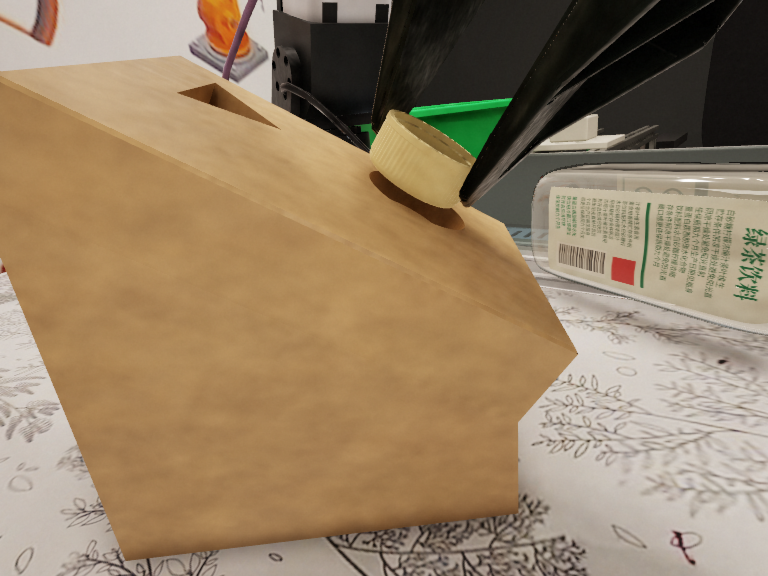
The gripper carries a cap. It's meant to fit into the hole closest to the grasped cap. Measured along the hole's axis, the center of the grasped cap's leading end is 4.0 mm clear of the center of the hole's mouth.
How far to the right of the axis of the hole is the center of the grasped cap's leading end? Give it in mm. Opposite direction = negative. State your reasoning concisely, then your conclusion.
Leading end at (411, 180), hole at (417, 199)
Gap along the axis ≈ 4.0 mm
Pushed straight in, it lands at (405, 192)
Its miss has a component of 14.2 px to the left
Scale that way ≈ 3.39 px/mm
Offset = 14.2 / 3.39 = 4.2 mm
=> -4.2
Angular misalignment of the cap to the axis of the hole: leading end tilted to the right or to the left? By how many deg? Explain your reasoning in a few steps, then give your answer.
Leading end at (411, 180)
10 mm back along its center line: (430, 150)
If it were straight, that would be at (428, 149)
The difference has a component of 1.7 px to the right
At about 3.56 px/mm, that's 1.7 / 3.56 = 0.5 mm
Its back end leans asin(0.5 / 10) = 3° that way, so its leading end points to the left
=> left, 3°
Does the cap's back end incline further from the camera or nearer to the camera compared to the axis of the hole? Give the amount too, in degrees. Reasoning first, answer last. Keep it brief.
If it were straight, the cap would be seen about 77° from end-on
It's seen about 75° from end-on
Its back end leans 77 - 75 = 2° nearer to the camera, so its leading end points further from the camera
=> nearer, 2°
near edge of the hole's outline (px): (411, 212)
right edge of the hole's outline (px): (464, 225)
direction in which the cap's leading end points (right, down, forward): [-0.49, 0.74, 0.46]
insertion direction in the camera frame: [-0.45, 0.78, 0.43]
